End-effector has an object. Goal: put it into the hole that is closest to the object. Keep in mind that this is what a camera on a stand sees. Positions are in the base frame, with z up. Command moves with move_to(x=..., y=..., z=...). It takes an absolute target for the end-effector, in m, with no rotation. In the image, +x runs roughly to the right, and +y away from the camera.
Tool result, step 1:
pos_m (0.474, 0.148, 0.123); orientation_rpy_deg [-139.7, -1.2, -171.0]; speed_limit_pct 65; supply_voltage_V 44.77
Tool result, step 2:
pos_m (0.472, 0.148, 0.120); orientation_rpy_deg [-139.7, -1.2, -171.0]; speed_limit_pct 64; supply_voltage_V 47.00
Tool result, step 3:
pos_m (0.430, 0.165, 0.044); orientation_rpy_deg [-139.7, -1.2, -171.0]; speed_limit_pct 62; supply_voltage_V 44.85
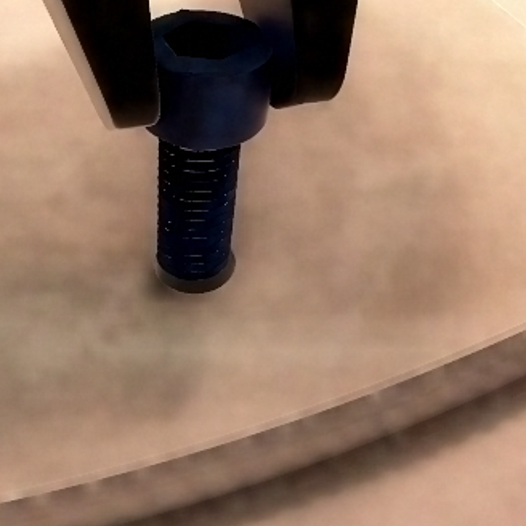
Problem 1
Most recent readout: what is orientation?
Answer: [-139.7, -1.2, -171.0]
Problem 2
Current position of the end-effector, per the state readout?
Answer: (0.430, 0.165, 0.044)
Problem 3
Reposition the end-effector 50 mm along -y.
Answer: move_to(x=0.430, y=0.115, z=0.044)
